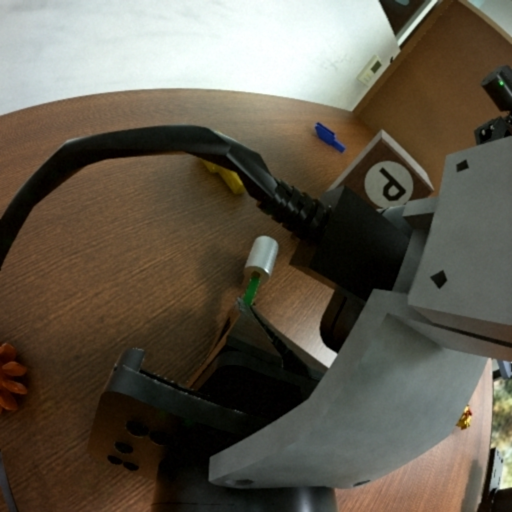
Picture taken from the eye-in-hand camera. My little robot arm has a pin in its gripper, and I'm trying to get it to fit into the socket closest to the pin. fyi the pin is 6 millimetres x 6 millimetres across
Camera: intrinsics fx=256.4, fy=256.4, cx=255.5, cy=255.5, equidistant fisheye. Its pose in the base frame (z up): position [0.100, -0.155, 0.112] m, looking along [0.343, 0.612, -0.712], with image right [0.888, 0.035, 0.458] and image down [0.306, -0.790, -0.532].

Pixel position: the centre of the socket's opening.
(256, 275)
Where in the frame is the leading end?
(255, 278)
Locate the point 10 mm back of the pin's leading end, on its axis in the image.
(251, 290)
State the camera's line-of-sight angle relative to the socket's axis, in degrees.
51.4
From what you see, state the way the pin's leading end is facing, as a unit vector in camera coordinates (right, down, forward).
[0.29, -0.74, 0.61]
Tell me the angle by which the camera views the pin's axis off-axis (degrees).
57.2
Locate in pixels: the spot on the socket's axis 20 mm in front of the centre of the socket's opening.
(248, 299)
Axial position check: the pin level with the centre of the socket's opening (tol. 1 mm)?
yes
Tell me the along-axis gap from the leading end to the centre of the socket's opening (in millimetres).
0
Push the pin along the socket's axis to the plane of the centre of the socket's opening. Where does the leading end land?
(255, 278)
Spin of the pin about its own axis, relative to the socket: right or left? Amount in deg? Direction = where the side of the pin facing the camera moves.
Hard to tell from this view: somewhere between 42.0 degrees left and 0.0 degrees. I'd look again from closer, or from another side.
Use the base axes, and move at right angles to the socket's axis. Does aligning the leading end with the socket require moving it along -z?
no
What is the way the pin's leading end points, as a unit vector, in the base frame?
[0.25, 0.96, 0.09]
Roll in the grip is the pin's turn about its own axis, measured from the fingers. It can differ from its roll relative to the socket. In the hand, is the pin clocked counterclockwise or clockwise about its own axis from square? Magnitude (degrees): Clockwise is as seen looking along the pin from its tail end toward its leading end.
Hard to tell from this view: probably between 22.0 degrees clockwise and 20.0 degrees counterclockwise. A closer look or another angle would help.
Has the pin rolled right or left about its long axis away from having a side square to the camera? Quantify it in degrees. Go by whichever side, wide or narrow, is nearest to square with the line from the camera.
Unclear from this view: somewhere between 9.0 degrees left and 33.0 degrees right. I'd look again from closer, or from another side.
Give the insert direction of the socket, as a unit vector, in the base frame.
[0.24, 0.97, 0.00]
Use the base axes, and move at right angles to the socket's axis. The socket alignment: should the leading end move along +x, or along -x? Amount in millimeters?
1 mm -x
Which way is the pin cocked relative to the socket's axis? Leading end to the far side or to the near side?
near side
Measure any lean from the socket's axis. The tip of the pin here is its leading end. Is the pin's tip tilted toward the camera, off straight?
Yes.
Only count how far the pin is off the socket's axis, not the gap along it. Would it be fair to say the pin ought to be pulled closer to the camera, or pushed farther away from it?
pulled
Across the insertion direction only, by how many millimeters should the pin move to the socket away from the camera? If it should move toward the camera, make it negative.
-3 mm
